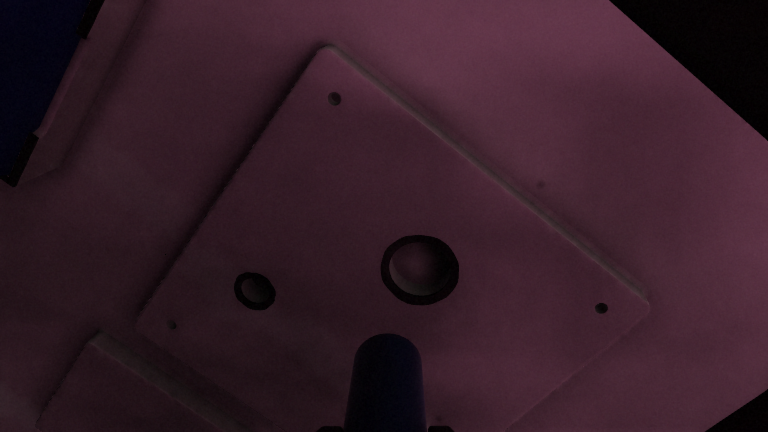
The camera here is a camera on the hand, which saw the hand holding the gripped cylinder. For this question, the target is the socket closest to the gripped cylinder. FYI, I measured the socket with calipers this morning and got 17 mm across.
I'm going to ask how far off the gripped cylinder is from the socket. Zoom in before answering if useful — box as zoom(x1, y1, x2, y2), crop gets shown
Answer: zoom(250, 112, 570, 432)
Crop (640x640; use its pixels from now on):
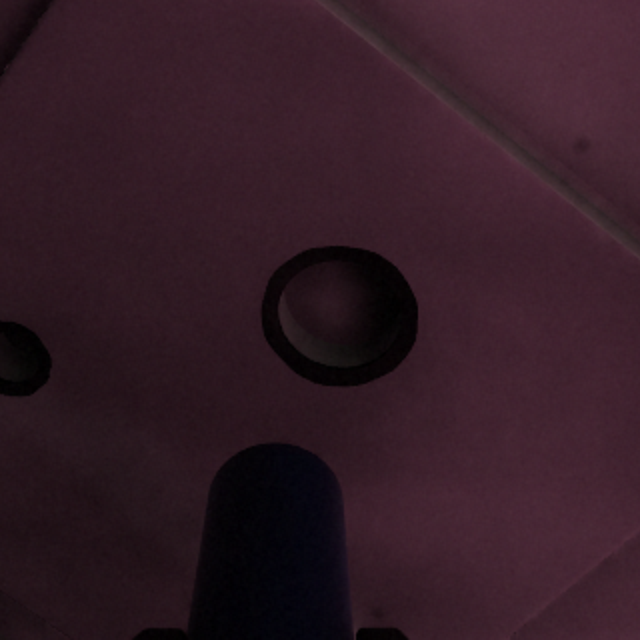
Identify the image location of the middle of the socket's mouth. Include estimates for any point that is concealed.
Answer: [339, 316]
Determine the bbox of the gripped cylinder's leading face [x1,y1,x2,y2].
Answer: [207, 440, 343, 563]
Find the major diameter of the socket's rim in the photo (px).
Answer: 124
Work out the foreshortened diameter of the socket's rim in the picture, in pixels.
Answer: 108
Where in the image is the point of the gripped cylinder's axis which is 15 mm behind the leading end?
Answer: [273, 575]
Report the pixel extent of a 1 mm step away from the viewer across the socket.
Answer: 6.4
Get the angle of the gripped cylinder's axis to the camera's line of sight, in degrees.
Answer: 29
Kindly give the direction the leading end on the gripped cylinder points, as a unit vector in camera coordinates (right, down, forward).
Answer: [0.02, -0.25, 0.97]
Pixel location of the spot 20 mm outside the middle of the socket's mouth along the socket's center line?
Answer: [325, 394]
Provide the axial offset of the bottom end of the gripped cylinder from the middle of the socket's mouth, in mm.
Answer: 29.4
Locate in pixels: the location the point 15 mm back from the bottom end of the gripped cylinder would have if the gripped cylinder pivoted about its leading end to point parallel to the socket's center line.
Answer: [256, 591]
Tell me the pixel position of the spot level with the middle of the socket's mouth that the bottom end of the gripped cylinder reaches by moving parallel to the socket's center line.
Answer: [303, 373]
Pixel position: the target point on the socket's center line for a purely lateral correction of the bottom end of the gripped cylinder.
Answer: [317, 438]
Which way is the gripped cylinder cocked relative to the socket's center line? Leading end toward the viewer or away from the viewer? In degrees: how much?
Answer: 9 degrees away
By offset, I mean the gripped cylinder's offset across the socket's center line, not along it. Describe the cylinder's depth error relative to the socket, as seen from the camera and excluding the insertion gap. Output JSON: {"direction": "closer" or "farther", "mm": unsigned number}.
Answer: {"direction": "farther", "mm": 10.1}
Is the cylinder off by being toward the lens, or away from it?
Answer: Away from the lens, 10.1 mm.
